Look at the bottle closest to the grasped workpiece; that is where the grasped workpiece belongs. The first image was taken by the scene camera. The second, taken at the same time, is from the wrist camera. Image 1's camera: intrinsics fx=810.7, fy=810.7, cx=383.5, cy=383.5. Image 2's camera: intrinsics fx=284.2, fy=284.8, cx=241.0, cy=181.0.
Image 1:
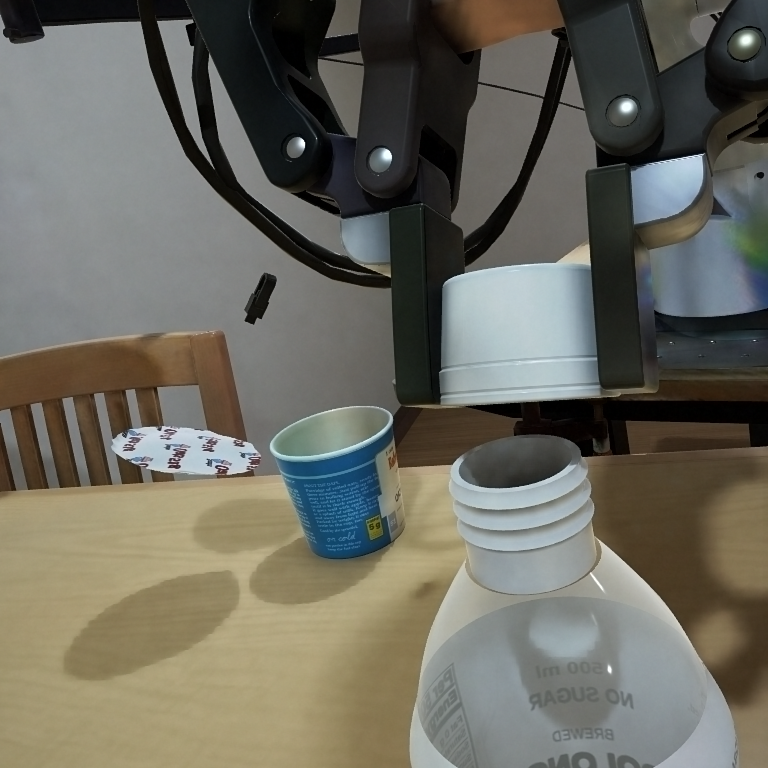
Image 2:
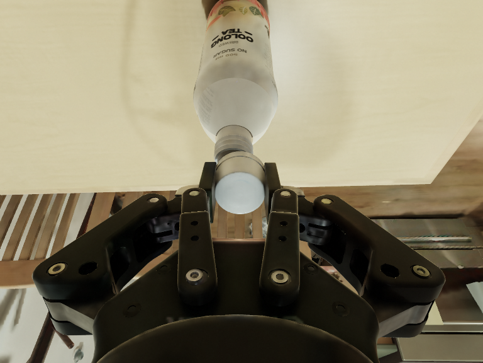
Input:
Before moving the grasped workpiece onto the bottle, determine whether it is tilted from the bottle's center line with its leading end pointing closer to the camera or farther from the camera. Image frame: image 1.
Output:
Closer

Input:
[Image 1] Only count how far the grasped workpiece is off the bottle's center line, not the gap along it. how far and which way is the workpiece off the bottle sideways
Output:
4.7 mm right

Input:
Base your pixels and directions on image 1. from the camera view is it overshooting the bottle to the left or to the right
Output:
to the right

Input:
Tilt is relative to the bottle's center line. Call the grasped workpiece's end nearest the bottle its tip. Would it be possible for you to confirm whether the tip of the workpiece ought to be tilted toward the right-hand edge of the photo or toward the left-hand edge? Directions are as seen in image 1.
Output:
It ought to be tilted toward the right-hand edge.

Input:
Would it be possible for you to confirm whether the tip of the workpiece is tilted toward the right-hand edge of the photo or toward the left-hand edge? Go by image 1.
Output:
It is tilted toward the left-hand edge.
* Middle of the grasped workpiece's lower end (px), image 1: (529, 401)
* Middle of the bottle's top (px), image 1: (514, 461)
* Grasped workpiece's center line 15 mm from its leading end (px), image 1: (523, 321)
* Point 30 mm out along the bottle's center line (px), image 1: (486, 311)
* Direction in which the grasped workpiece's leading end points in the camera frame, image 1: [0.06, 1.00, -0.03]
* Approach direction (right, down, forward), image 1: [0.22, 0.93, 0.30]
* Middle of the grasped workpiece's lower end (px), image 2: (240, 174)
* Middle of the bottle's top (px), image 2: (233, 161)
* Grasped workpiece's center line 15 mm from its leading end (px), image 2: (239, 186)
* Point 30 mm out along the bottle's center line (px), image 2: (232, 198)
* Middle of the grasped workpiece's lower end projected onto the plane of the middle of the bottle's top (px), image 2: (240, 160)
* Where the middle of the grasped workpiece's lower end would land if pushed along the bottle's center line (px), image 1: (539, 459)

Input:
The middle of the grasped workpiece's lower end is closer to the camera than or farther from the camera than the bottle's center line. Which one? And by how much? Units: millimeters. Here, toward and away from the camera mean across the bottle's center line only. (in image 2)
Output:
0.7 mm closer

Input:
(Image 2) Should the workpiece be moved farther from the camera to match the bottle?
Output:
Yes
